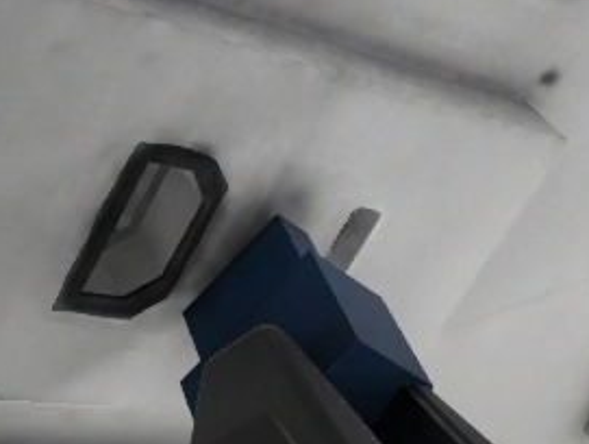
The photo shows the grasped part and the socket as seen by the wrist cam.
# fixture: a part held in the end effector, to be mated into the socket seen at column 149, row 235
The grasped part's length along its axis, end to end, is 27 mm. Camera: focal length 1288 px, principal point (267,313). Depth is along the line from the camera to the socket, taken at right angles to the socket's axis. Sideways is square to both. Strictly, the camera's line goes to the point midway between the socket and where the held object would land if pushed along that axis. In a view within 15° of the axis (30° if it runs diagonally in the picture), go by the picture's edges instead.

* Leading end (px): (252,278)
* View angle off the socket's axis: 45 degrees
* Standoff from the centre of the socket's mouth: 4 mm
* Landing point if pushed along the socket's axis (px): (238,258)

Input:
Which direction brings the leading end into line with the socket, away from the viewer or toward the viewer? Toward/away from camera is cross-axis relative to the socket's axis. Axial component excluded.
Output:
Toward

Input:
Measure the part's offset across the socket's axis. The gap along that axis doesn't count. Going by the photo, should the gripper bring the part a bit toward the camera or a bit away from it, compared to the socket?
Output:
A bit toward the camera, 12 mm.

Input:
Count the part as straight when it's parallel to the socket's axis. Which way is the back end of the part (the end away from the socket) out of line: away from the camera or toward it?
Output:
Toward it

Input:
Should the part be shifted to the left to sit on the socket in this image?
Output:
Yes

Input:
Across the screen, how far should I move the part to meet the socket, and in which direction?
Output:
7 mm to the left

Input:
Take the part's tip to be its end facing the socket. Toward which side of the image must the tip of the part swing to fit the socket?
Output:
Left

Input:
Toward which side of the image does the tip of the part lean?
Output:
Right
